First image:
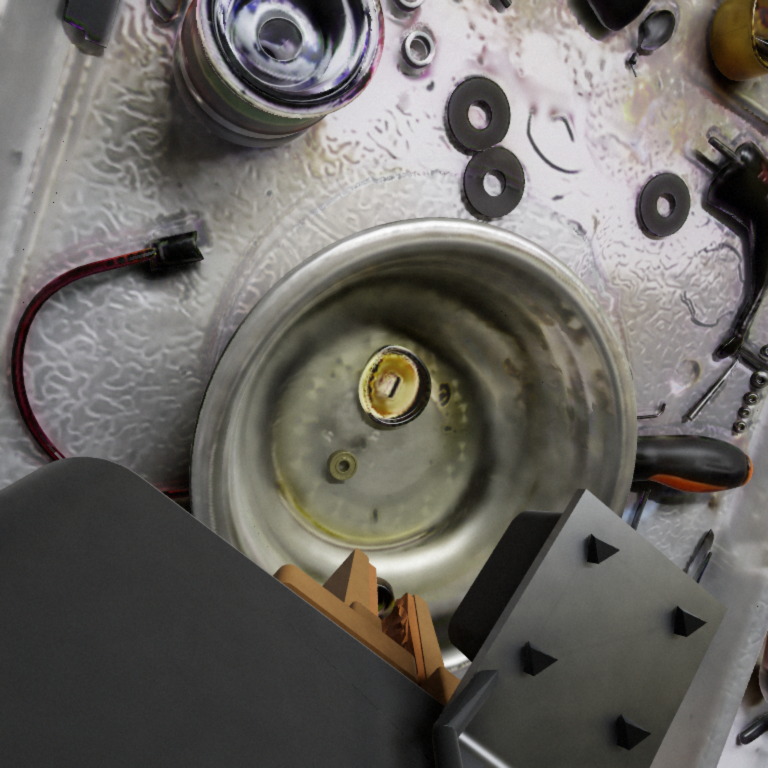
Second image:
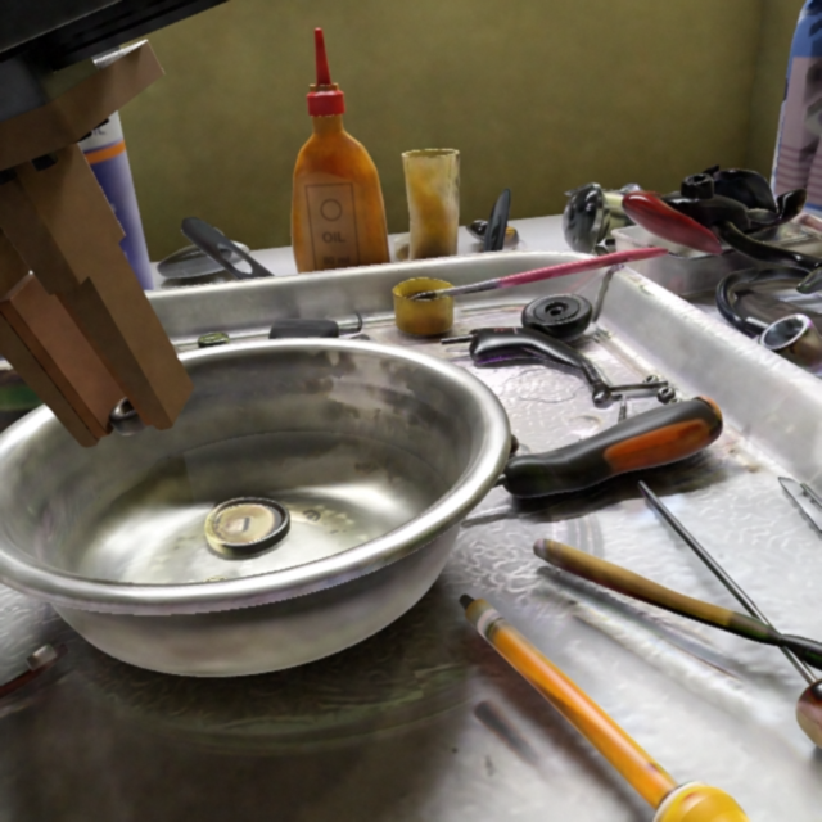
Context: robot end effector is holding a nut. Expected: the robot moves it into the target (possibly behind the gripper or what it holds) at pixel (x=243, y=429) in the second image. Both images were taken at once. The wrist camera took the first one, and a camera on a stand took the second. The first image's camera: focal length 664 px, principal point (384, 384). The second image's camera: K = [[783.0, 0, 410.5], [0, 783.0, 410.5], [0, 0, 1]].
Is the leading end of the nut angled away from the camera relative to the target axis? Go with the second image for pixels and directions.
yes
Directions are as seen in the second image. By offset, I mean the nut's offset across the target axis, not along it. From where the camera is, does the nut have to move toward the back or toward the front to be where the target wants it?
back
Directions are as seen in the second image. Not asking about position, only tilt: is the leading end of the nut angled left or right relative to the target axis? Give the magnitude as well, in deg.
19.2 degrees right
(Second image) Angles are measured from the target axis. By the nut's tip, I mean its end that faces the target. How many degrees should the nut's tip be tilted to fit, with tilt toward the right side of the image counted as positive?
-19.2°
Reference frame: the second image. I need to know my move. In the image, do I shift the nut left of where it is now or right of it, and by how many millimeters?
Right of it, 23 mm
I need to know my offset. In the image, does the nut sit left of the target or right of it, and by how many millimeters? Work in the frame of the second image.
Left of it, 23 mm
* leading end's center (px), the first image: (373, 594)
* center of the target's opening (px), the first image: (443, 468)
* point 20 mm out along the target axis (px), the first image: (475, 490)
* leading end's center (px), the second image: (139, 420)
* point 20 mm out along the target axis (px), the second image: (231, 360)
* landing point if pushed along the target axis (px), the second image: (159, 502)
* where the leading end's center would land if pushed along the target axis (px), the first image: (348, 559)
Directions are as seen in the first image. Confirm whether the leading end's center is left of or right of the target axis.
left
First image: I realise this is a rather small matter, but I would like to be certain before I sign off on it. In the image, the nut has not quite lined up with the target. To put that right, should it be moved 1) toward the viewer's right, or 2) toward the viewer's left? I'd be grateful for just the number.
1
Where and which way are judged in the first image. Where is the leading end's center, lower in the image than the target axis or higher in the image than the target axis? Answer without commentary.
lower
